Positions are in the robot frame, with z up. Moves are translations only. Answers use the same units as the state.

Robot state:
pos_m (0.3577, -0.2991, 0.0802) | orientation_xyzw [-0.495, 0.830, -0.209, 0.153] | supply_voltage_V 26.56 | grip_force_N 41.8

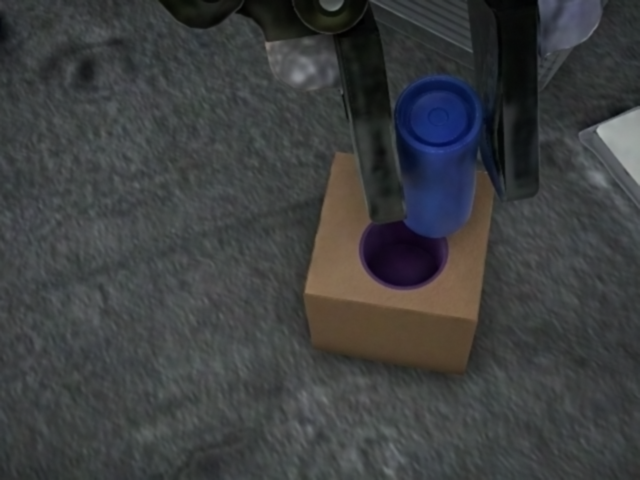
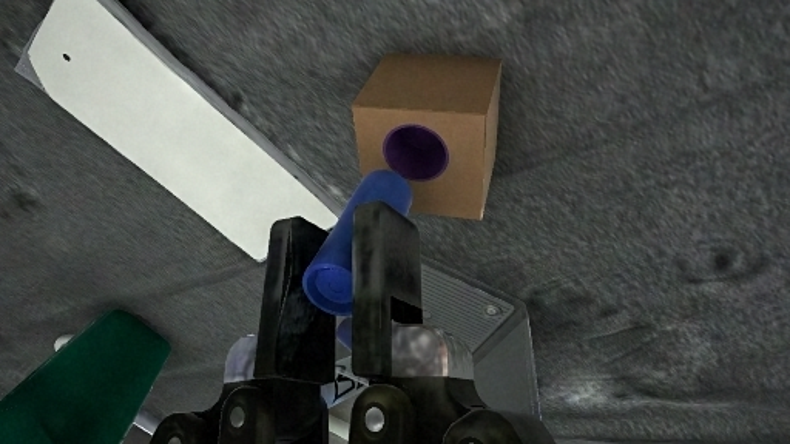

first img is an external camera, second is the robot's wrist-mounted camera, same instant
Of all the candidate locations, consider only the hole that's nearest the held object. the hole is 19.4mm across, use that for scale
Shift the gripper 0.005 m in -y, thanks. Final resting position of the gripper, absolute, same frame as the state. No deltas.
(0.3577, -0.3041, 0.0802)
